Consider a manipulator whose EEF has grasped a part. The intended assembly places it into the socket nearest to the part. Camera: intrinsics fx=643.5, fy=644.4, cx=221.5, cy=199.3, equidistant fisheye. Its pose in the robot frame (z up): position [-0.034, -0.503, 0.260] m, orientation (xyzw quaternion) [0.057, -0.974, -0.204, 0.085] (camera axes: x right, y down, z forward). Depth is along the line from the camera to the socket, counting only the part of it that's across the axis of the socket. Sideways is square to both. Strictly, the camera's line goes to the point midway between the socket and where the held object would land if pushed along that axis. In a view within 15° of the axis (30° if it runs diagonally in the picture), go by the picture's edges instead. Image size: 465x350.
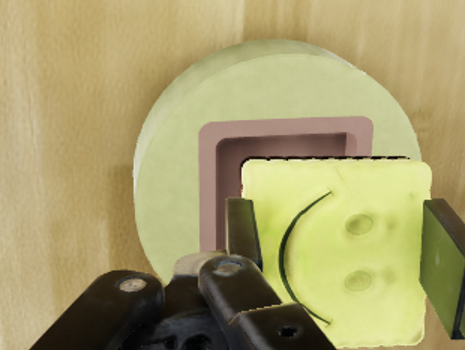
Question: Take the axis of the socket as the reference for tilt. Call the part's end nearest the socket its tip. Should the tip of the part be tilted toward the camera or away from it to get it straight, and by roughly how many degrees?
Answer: Toward the camera, 19.1°
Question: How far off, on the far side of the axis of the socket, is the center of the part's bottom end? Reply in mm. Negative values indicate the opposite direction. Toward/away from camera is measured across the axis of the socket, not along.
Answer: -13
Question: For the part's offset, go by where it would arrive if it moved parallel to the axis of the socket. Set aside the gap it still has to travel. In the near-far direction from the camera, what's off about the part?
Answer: It's too near the camera.
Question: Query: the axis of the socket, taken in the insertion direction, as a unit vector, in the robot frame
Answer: [0.00, 0.00, -1.00]
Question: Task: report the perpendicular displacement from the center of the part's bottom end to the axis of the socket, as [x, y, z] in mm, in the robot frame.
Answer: [-4.3, 13.0, 0.0]
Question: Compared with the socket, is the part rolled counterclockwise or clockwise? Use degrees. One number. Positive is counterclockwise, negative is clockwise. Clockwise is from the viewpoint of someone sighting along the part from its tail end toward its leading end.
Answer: -0.9
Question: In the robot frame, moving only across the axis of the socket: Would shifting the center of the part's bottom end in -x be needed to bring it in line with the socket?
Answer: yes
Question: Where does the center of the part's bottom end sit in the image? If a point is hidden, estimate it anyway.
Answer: (326, 244)
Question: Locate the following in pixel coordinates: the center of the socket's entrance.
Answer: (285, 202)
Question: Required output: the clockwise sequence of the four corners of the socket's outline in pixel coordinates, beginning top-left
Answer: (215, 138), (357, 132), (347, 259), (216, 270)
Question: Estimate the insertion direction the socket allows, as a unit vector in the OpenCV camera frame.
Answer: [-0.14, -0.41, 0.90]
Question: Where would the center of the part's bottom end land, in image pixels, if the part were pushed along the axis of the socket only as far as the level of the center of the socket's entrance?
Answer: (281, 170)
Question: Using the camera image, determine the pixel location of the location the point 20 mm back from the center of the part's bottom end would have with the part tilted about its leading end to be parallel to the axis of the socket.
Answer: (347, 278)
